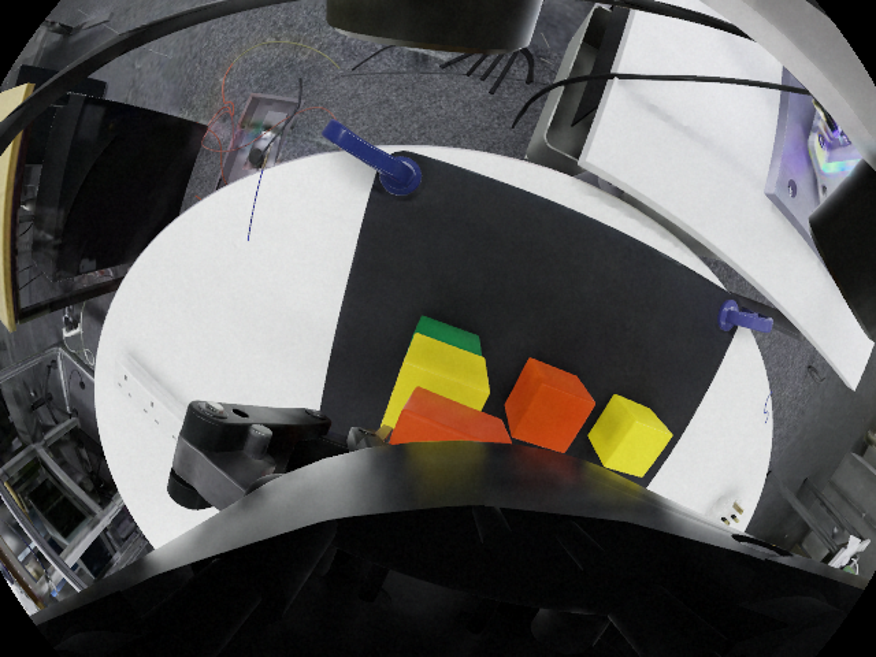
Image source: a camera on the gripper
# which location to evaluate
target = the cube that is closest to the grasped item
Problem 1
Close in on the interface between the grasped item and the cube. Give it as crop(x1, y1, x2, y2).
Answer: crop(330, 330, 580, 580)
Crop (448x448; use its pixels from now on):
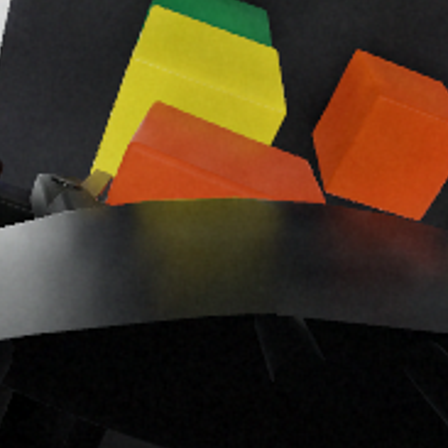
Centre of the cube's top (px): x=182, y=151
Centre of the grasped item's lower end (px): x=201, y=202
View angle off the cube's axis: 32°
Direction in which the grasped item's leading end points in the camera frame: [0.06, -0.03, 1.00]
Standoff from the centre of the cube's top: 11.5 mm
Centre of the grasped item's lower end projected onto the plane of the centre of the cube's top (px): x=202, y=181

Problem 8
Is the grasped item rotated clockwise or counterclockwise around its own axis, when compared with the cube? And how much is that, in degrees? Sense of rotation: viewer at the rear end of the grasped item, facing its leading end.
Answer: 1° clockwise

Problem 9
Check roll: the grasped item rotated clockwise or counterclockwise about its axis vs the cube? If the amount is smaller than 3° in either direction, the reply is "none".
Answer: none

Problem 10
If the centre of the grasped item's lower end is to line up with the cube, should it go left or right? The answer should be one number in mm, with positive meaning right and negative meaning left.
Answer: -7.3

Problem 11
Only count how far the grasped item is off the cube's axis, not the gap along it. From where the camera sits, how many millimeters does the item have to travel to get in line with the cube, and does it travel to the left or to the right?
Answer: 7.3 mm, to the left

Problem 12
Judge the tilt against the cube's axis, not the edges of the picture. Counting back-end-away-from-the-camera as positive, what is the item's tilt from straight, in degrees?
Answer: -15 degrees

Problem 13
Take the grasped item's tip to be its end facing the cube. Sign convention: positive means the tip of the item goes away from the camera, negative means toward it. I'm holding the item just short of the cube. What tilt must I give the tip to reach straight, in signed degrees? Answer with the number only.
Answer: -15

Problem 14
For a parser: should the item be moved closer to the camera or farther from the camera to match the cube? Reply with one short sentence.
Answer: It should be moved closer to the camera.
